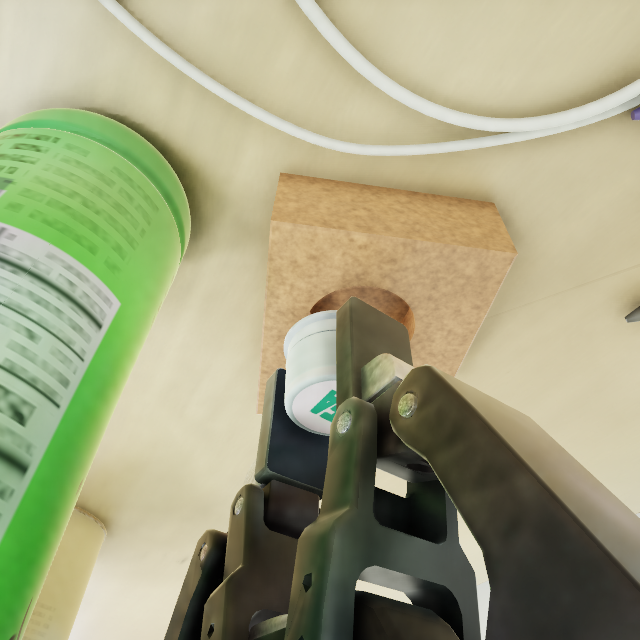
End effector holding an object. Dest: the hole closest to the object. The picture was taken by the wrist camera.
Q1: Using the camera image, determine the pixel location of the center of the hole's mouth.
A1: (360, 328)
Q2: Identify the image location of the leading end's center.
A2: (335, 347)
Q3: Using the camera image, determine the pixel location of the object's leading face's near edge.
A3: (333, 309)
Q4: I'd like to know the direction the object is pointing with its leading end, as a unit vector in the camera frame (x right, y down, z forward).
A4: [0.01, -0.69, 0.73]
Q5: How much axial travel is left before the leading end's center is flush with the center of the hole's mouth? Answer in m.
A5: 0.0160 m
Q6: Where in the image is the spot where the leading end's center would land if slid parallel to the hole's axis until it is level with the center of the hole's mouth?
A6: (335, 314)
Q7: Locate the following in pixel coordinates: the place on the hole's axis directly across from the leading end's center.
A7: (361, 362)
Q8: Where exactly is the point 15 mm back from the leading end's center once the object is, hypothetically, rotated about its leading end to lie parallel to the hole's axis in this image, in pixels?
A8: (335, 384)
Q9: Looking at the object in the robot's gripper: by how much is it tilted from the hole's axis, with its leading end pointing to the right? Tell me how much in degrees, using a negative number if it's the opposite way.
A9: -1
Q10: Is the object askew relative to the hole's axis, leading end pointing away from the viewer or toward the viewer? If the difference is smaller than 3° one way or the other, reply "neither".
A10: neither
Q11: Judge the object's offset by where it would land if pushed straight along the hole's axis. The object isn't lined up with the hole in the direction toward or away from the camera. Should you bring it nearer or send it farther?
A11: Farther
